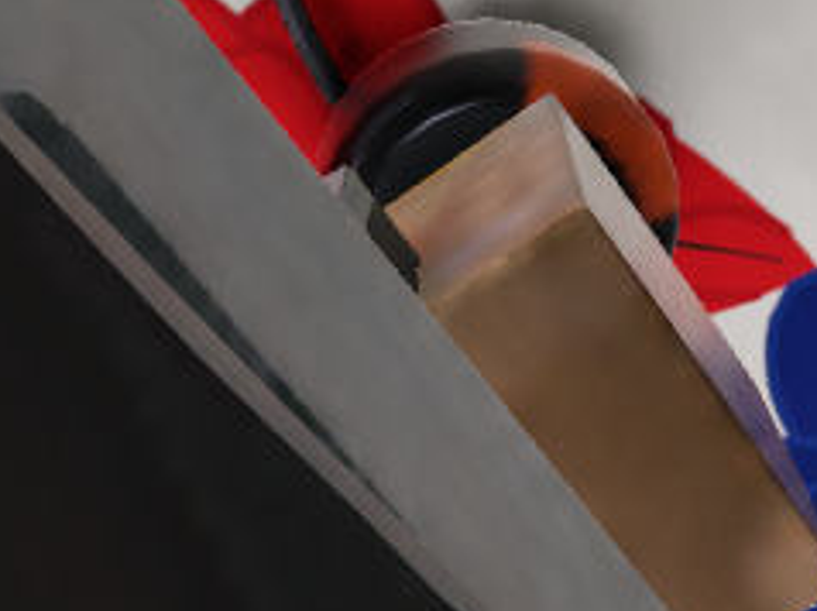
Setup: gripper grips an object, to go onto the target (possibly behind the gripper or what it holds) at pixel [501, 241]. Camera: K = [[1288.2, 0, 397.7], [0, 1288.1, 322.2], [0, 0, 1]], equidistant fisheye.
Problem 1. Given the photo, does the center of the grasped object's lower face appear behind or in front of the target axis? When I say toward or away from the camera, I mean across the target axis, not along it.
Behind

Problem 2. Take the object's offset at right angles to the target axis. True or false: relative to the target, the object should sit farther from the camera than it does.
False

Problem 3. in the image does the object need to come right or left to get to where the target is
right

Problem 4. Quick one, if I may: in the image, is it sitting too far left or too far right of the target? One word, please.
left

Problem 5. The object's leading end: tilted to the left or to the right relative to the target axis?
Right

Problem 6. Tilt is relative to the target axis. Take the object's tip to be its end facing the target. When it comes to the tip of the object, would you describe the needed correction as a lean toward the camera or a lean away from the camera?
Toward

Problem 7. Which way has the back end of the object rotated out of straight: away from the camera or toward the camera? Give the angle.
Toward the camera, 9°

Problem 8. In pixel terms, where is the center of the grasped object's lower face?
(503, 350)

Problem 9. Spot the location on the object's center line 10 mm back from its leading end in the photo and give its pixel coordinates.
(505, 376)

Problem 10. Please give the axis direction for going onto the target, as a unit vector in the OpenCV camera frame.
[-0.07, -0.49, 0.87]

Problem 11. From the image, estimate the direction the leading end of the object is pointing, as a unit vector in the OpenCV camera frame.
[0.05, -0.38, 0.93]

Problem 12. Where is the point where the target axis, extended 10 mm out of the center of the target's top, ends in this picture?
(510, 269)

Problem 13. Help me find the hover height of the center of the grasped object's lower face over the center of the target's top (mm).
15.8 mm

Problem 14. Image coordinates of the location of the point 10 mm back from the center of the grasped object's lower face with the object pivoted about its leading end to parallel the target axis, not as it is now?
(512, 383)

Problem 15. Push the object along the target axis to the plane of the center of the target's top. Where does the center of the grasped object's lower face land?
(490, 302)
